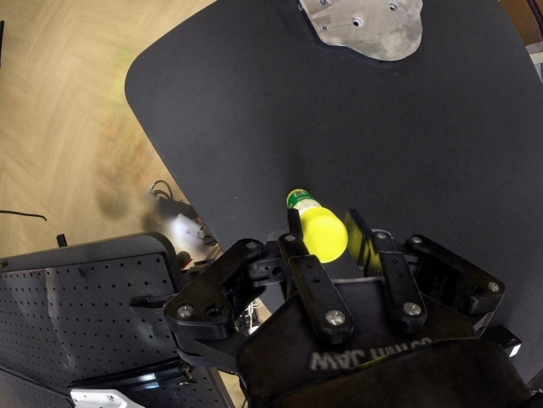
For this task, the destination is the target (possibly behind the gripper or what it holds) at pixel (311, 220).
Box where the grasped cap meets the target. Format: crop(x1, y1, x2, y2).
crop(260, 170, 360, 270)
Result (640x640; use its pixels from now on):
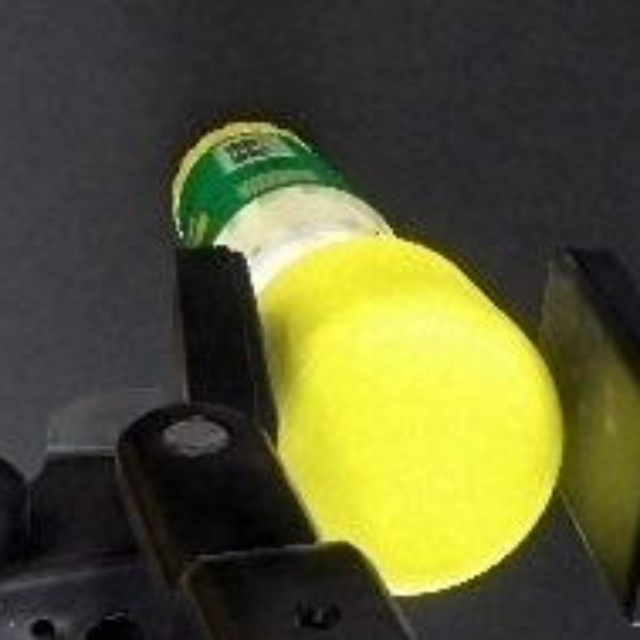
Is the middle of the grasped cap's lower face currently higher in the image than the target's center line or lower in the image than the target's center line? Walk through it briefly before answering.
Leading end at (366, 371), target at (331, 326)
Gap along the axis ≈ 30.3 mm
Pushed straight on, it lands at (328, 312)
Its miss has a component of 13.5 px toward the top of the picture
Scale that way ≈ 7.54 px/mm
Offset = 13.5 / 7.54 = 1.8 mm
Answer: Higher
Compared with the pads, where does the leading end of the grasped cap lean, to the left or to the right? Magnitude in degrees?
1° left
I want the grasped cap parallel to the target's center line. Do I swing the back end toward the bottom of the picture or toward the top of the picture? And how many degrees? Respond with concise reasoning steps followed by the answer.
Leading end at (366, 371)
20 mm back along its center line: (398, 424)
If it were straight, that would be at (398, 422)
The difference has a component of 2.5 px toward the bottom of the picture
At about 9.58 px/mm, that's 2.5 / 9.58 = 0.3 mm
Its back end leans asin(0.3 / 20) = 1° that way, so its leading end points toward the top of the picture
Answer: 1° up
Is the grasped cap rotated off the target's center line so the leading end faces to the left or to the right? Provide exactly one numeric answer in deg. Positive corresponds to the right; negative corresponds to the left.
0
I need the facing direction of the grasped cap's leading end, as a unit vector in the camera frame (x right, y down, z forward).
[0.01, -0.17, 0.98]
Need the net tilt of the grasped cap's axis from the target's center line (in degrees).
1
